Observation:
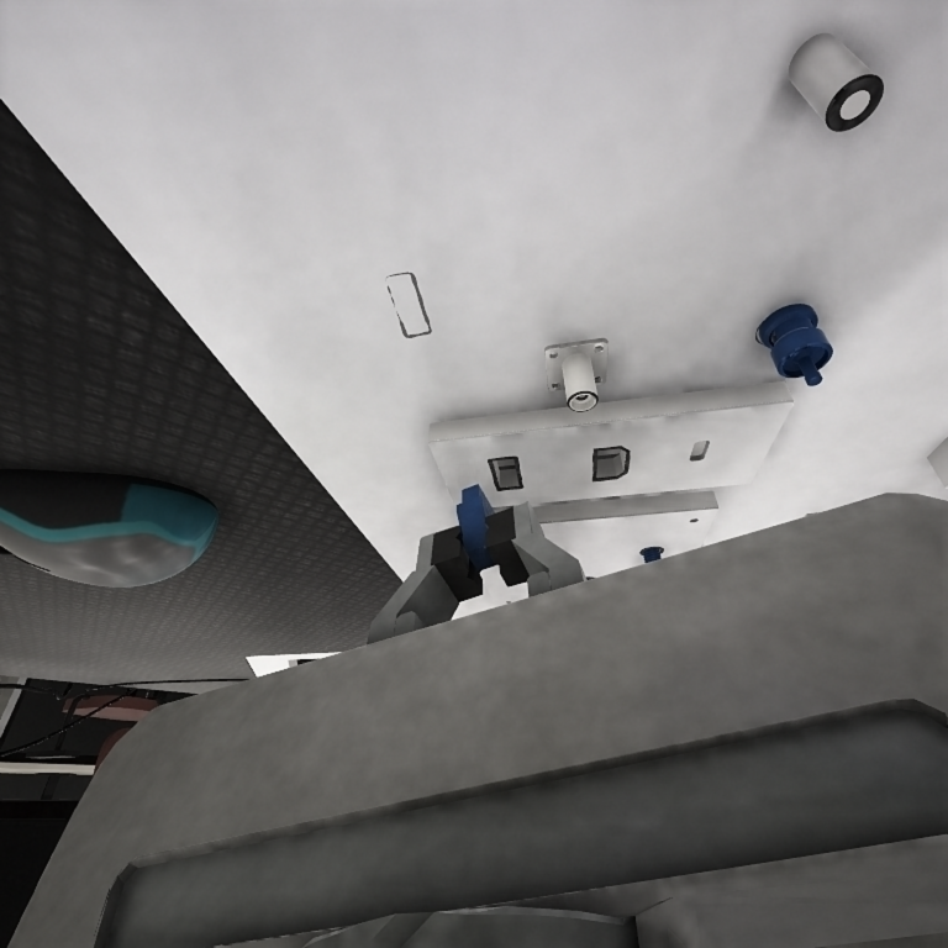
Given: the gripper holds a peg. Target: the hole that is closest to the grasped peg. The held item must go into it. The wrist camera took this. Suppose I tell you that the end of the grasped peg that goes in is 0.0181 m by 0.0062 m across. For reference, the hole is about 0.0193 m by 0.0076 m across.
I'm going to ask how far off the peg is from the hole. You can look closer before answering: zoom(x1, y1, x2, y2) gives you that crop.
zoom(410, 410, 620, 620)
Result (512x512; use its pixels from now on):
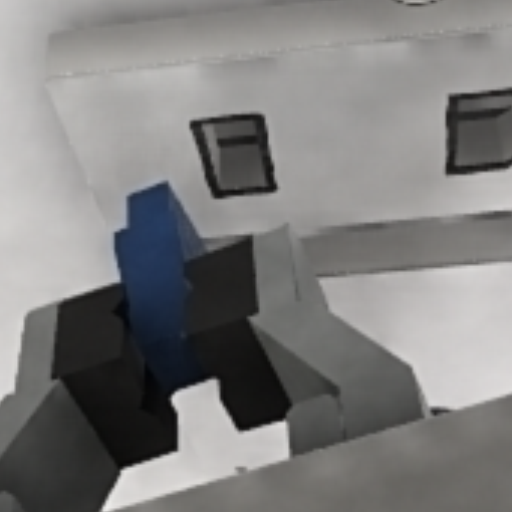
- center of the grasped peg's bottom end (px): [173, 232]
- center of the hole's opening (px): [236, 158]
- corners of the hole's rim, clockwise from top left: [201, 124], [254, 119], [267, 188], [219, 193]
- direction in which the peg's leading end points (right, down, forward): [-0.03, -0.60, 0.80]
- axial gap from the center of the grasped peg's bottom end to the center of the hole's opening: 12.2 mm
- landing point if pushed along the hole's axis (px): [172, 160]

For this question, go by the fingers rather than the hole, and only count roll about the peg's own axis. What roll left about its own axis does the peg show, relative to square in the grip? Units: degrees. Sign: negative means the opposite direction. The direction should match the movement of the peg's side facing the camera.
1

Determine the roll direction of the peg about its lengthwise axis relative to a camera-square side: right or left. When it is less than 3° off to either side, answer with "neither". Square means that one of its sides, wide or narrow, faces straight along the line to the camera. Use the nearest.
left

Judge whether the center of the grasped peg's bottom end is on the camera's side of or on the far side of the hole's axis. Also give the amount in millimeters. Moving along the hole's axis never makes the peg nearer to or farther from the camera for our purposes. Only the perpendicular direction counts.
0.2 mm to the far side

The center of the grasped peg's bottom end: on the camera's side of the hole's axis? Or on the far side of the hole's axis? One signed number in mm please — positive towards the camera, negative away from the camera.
-0.2

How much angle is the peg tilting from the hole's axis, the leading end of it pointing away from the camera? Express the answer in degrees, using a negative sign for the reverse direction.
21

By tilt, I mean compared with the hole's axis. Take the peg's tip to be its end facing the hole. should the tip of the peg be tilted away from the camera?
no

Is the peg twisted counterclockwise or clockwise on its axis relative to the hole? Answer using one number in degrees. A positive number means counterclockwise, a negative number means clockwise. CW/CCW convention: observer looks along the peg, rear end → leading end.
14

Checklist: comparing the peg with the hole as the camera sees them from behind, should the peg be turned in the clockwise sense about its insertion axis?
Yes

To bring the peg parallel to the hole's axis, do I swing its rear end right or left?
left
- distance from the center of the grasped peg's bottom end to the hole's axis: 9.5 mm
